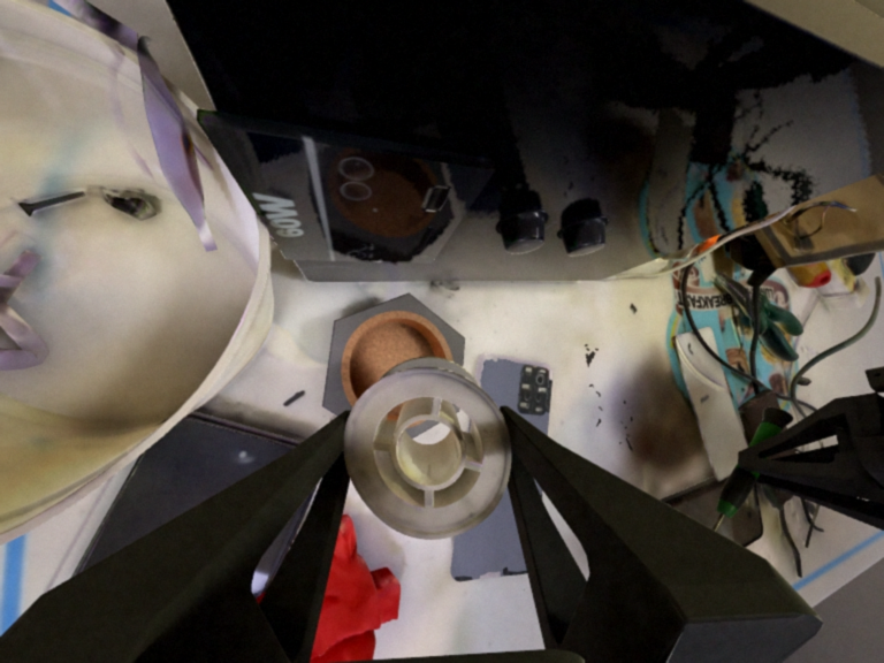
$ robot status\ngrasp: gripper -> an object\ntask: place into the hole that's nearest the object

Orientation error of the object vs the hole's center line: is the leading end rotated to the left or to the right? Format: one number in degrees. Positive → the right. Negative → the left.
+18.7
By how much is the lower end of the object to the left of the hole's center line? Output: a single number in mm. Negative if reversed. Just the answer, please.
-3.9
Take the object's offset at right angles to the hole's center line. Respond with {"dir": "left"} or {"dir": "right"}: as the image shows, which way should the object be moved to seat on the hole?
{"dir": "left"}
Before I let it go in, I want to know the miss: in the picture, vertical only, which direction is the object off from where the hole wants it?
Down
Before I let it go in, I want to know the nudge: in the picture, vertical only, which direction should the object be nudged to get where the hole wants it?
Up
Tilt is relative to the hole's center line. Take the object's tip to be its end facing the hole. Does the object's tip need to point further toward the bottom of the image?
Yes
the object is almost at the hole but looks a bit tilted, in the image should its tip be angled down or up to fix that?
its tip should be angled down.
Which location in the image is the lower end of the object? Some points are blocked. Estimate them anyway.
(428, 421)
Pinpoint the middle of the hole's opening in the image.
(401, 368)
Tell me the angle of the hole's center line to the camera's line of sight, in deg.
12.8
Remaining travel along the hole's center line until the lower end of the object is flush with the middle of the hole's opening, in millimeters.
Unclear when looking along the axis: probably 32 to 50 mm. A side view would help.
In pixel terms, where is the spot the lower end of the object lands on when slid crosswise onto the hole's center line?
(420, 371)
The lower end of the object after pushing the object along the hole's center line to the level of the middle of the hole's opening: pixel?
(407, 407)
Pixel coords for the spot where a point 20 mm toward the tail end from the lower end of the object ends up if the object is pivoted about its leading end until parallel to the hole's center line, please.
(444, 432)
